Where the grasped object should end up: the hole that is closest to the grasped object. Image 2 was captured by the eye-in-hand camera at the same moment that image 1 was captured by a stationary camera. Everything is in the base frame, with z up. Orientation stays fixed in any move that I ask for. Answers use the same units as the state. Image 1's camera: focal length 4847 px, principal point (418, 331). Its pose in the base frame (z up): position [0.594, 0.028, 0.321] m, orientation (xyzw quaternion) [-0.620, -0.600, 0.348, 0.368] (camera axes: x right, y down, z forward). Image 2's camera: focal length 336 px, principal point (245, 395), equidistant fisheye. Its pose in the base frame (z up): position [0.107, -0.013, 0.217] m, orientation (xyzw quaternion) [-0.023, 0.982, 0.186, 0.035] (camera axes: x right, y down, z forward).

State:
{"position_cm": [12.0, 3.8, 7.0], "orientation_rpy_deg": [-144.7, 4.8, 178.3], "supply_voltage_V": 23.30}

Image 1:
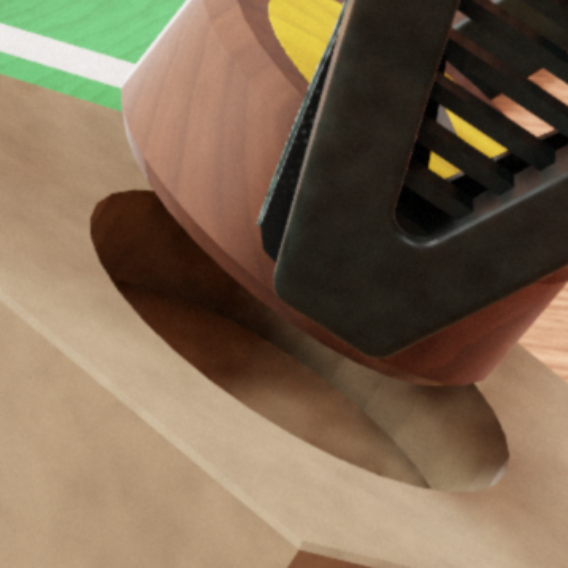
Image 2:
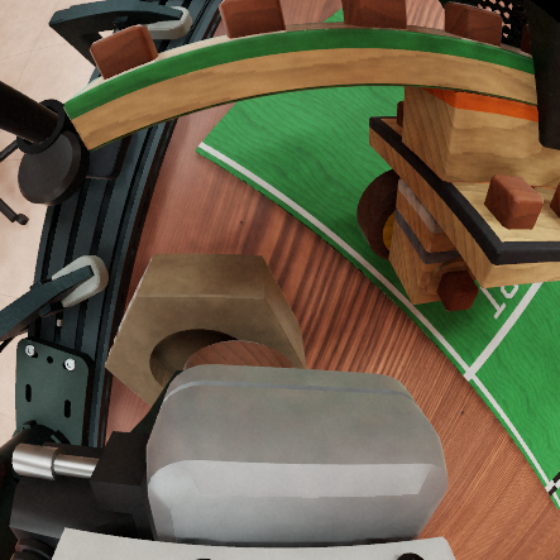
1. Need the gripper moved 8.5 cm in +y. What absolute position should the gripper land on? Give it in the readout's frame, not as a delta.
[12.0, 12.3, 7.0]

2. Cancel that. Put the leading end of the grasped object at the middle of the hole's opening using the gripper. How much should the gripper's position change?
[1.8, 0.0, -0.2]
